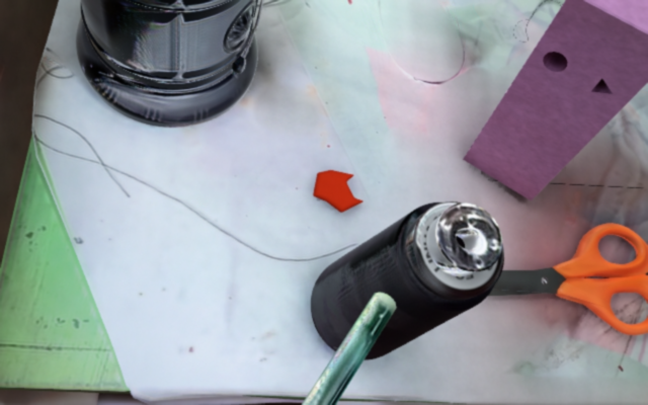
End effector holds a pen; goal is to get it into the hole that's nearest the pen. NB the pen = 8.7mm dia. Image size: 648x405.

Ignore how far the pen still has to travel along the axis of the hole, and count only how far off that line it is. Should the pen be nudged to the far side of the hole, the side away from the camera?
Yes
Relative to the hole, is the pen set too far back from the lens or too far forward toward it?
Too far forward toward the lens, 1.6 mm.
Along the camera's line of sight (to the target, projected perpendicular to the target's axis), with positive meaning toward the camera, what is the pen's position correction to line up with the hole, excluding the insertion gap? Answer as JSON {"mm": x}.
{"mm": -1.6}
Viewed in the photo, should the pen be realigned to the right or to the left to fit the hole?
Right
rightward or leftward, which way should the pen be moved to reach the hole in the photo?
rightward
